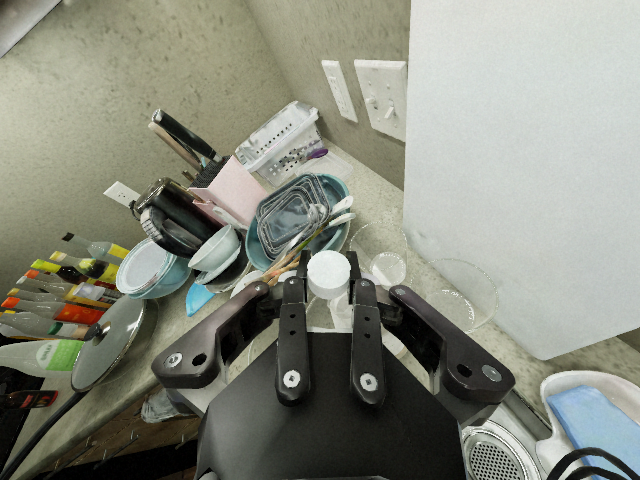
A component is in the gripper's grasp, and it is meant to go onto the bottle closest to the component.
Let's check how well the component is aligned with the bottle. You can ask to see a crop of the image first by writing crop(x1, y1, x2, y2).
crop(310, 240, 410, 340)
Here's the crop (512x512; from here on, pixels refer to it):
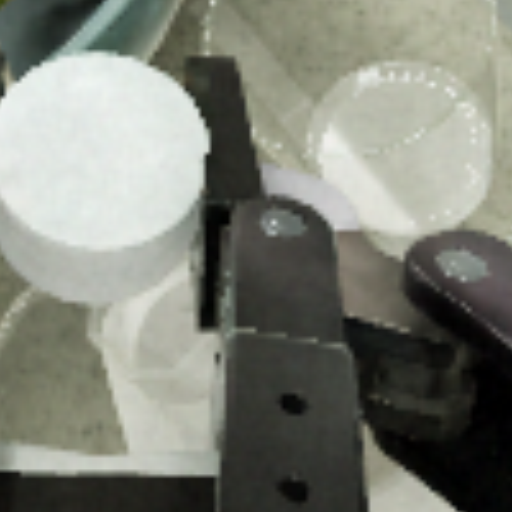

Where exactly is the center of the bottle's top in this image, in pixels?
[152, 306]

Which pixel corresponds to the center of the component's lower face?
[93, 202]

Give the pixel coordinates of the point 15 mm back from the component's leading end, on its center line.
[97, 151]

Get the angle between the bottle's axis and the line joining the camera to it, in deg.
27°

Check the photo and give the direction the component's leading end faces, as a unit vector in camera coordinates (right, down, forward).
[0.00, 0.61, 0.79]

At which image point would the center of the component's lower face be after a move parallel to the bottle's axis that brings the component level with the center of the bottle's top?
[185, 285]

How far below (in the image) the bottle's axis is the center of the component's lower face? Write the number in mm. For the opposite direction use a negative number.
-2.8

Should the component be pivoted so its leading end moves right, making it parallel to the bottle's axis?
yes
